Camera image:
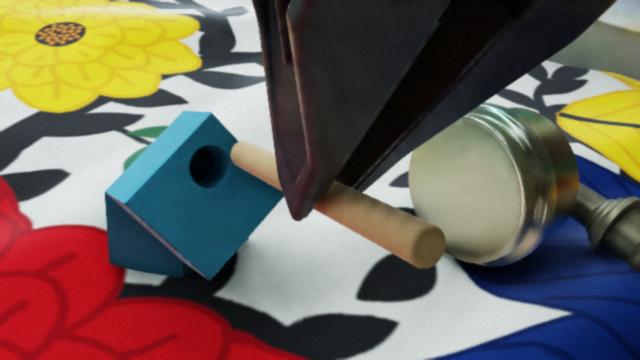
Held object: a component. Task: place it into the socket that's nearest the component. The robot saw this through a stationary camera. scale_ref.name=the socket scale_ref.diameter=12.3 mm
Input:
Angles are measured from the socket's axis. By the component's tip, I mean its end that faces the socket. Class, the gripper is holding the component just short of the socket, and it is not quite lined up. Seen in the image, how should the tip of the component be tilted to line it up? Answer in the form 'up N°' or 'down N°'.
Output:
down 6.4°
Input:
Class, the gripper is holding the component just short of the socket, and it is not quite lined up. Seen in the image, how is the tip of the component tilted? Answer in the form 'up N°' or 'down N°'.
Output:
up 6.4°
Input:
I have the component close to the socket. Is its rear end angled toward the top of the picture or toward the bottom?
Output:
Bottom
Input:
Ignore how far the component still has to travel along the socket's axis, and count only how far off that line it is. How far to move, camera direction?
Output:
8 mm toward the camera.
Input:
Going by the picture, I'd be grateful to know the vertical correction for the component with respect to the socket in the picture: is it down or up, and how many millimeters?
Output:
Down, 6 mm
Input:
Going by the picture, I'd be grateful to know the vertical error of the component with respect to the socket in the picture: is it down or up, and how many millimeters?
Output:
Up, 6 mm
